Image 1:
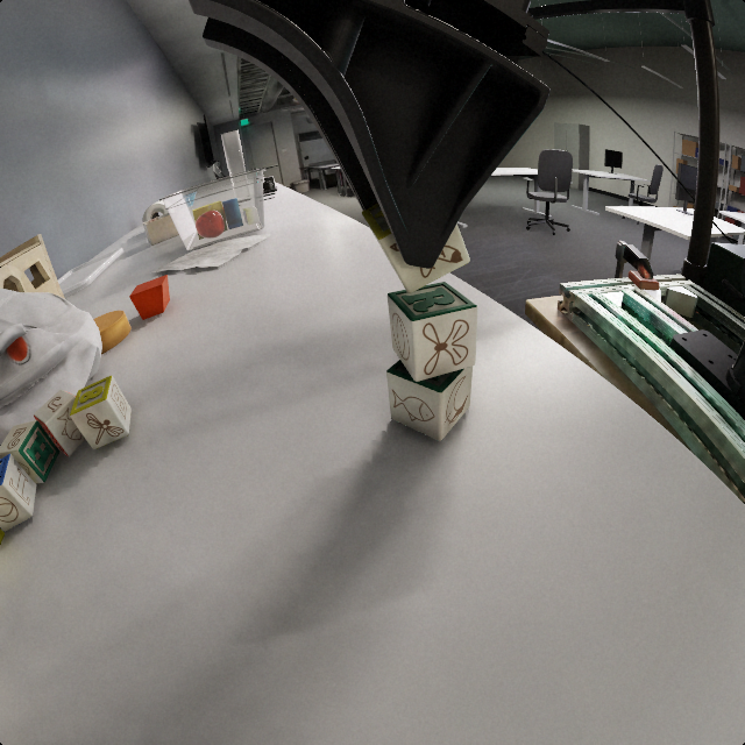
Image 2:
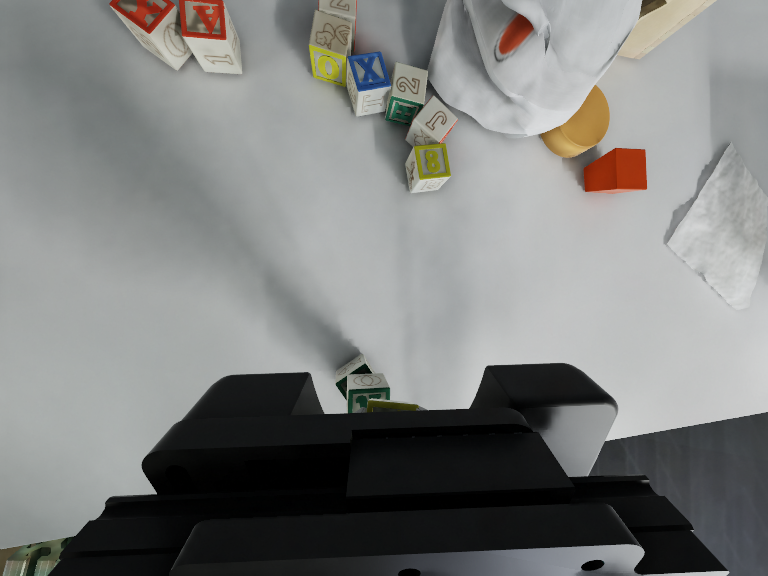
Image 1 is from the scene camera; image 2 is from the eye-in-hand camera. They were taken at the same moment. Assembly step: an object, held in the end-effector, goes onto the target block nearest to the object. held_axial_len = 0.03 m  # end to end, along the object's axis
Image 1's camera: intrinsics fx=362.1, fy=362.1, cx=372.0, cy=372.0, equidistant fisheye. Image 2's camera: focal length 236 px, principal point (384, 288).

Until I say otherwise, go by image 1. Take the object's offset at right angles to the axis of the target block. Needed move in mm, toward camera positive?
13.6 mm
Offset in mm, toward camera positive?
-13.6 mm
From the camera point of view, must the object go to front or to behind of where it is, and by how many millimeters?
To front, 13.6 mm
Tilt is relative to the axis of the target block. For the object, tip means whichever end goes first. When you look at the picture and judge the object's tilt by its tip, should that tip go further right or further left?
The tip should go further left.
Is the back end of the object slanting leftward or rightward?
It slants leftward.
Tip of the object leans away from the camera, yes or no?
Yes
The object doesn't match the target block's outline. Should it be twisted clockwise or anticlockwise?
anticlockwise
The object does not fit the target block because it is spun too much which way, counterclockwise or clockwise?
clockwise
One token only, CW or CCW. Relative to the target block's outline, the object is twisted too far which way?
CW
